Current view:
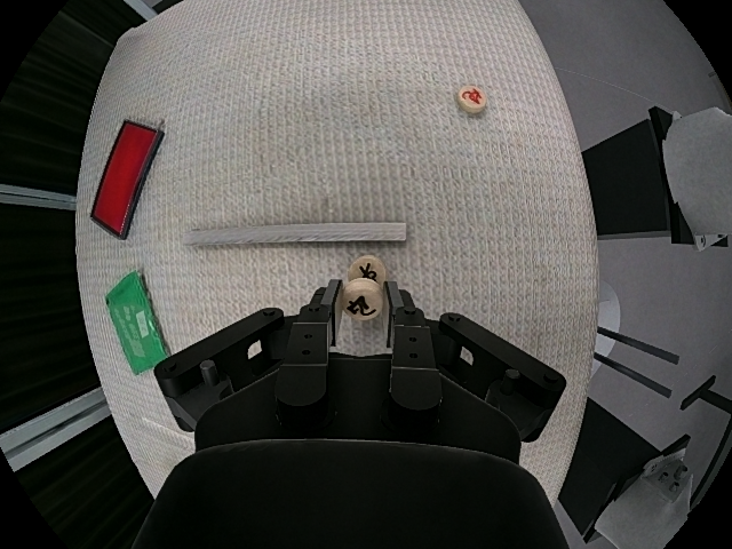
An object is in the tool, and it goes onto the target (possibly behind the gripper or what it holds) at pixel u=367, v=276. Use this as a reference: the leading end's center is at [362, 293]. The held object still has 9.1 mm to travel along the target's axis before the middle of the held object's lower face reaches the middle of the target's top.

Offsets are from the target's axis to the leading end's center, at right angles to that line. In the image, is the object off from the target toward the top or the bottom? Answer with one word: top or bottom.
bottom

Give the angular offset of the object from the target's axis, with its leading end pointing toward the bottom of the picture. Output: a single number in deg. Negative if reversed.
-28

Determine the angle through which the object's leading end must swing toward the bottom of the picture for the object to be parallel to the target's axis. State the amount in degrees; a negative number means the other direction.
28

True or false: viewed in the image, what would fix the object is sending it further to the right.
True

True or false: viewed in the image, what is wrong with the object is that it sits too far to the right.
False

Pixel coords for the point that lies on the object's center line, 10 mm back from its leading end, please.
[362, 304]

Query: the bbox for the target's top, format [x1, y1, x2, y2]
[348, 257, 385, 294]

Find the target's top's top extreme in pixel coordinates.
[367, 257]

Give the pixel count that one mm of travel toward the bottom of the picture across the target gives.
1.6

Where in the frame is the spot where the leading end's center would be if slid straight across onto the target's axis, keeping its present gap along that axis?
[366, 277]

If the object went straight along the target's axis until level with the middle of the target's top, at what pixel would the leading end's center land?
[363, 291]
